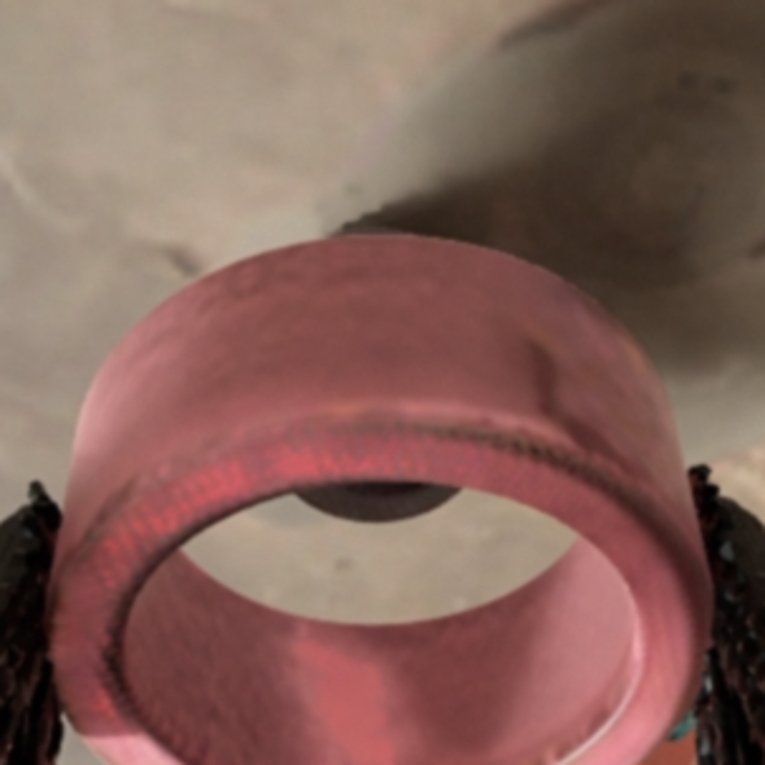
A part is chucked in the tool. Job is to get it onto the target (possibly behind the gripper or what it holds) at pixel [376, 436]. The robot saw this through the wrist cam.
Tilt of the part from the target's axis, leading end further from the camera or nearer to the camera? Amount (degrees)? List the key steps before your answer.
If it were straight, the part would be seen about 36° from end-on
It's seen about 44° from end-on
Its back end leans 44 - 36 = 8° further from the camera, so its leading end points nearer to the camera
=> Nearer, 8 degrees
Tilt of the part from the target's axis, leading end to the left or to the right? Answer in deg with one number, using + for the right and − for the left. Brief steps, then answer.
Leading end at (379, 472)
20 mm back along its center line: (383, 601)
If it were straight, that would be at (381, 581)
The difference has a component of 1.1 px to the right
At about 9.28 px/mm, that's 1.1 / 9.28 = 0.1 mm
Its back end leans asin(0.1 / 20) = 0° that way
=> 0
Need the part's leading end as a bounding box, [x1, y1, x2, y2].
[77, 229, 673, 660]
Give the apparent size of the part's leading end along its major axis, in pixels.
598 px
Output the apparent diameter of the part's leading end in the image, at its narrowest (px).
429 px
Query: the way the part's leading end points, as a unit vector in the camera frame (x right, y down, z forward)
[-0.06, -0.68, 0.73]
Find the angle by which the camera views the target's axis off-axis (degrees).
34 degrees
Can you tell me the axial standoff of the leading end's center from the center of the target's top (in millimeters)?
7.7 mm
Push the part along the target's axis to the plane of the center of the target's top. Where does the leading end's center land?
(379, 436)
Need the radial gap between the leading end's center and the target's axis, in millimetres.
0.3 mm
